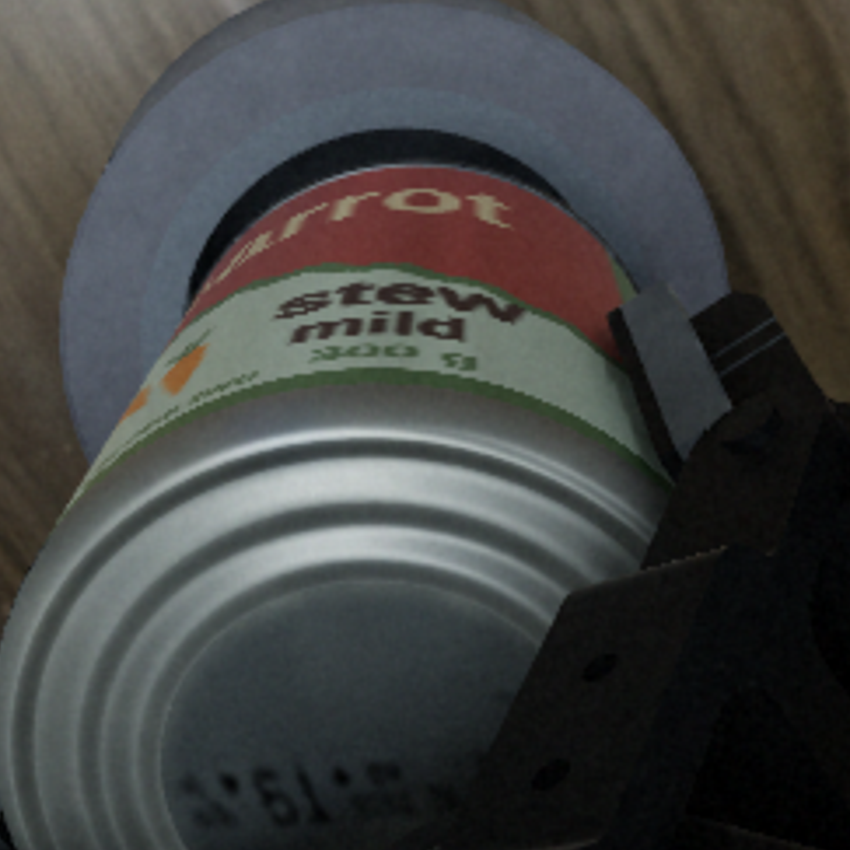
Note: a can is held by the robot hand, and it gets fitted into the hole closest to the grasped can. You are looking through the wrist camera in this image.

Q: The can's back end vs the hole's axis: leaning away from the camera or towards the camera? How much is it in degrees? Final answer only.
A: 2 degrees towards
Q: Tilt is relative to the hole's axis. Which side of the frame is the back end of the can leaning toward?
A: Left
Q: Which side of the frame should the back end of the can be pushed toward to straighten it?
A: Right
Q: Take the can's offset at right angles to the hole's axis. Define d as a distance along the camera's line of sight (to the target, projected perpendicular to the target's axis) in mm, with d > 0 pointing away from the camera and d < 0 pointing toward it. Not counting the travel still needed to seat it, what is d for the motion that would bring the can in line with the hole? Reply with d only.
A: 3
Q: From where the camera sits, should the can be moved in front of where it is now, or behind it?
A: behind
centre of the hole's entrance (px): (399, 344)
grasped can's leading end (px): (418, 401)
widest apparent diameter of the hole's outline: 437 px
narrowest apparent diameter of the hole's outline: 415 px
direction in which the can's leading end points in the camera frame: [0.08, -0.15, 0.99]
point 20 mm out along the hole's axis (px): (410, 384)
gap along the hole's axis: 36 mm
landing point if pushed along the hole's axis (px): (398, 327)
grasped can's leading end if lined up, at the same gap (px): (419, 420)
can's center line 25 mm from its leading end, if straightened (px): (435, 466)
